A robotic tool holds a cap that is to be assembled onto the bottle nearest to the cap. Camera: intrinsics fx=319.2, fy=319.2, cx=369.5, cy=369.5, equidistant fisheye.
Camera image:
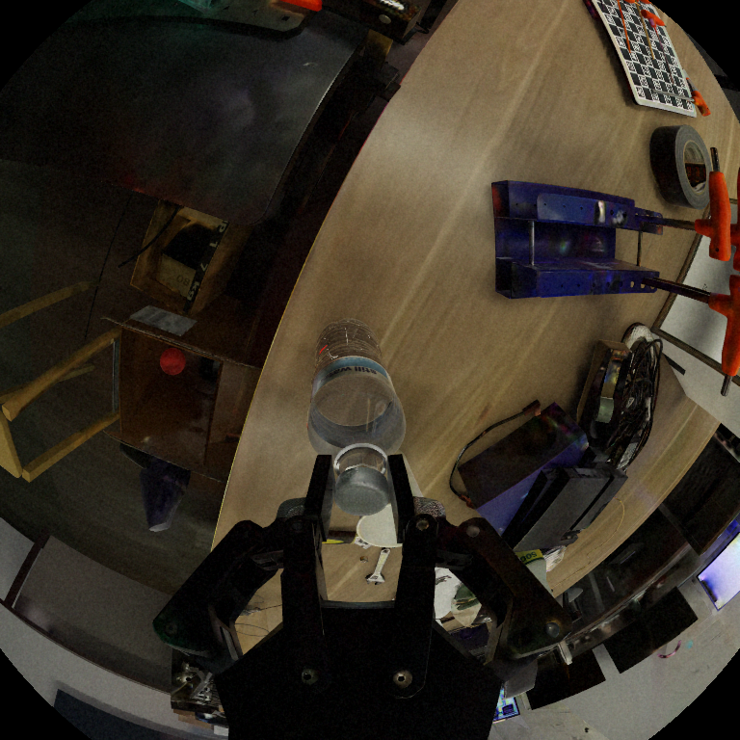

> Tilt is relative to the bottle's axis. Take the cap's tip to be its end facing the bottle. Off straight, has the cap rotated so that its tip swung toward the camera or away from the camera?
Toward the camera
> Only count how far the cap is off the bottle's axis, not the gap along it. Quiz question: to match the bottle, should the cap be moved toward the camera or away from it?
Away from it
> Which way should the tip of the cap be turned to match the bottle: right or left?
Left
